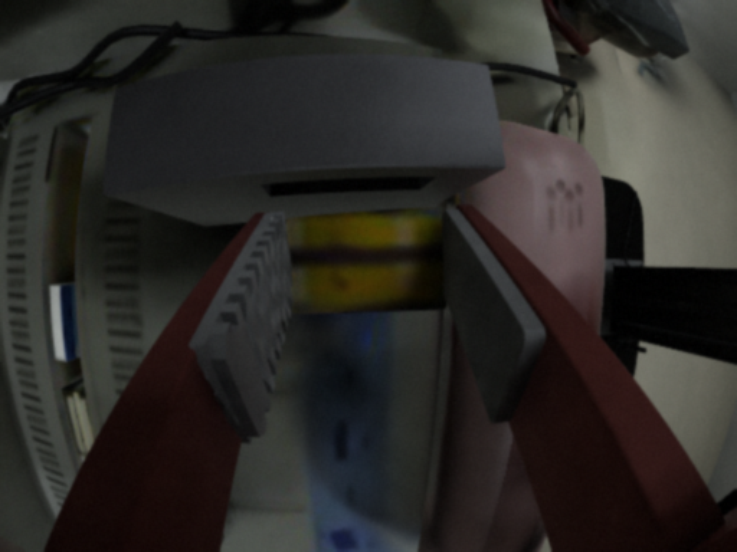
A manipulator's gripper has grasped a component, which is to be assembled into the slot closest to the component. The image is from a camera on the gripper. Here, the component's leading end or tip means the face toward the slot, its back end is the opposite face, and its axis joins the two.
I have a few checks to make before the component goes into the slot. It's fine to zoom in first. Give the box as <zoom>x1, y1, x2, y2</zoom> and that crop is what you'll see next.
<zoom>190, 0, 590, 400</zoom>
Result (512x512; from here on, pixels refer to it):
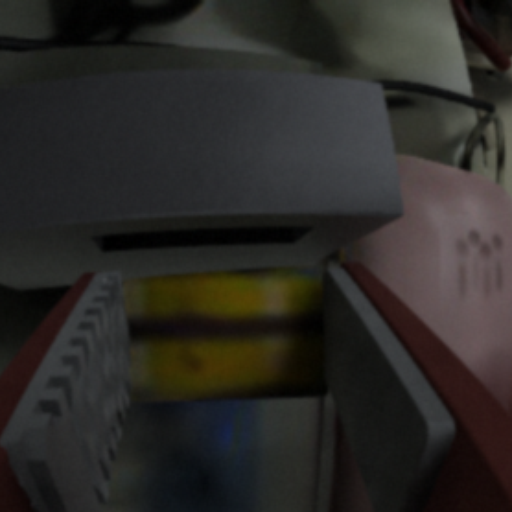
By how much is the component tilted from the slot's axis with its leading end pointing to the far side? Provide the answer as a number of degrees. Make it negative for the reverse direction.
-3
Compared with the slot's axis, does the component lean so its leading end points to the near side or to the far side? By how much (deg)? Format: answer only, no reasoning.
3° to the near side
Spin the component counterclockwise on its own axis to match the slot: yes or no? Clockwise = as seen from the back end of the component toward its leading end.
No
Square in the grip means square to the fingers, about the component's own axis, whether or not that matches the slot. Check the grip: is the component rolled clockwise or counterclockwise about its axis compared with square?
Counterclockwise
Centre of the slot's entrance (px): (201, 237)
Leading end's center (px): (222, 273)
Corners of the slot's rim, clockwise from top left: (89, 235), (315, 226), (293, 243), (102, 252)
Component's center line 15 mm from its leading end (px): (227, 356)
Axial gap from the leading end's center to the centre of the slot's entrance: 6.8 mm
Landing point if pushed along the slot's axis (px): (220, 236)
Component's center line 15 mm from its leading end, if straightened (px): (227, 356)
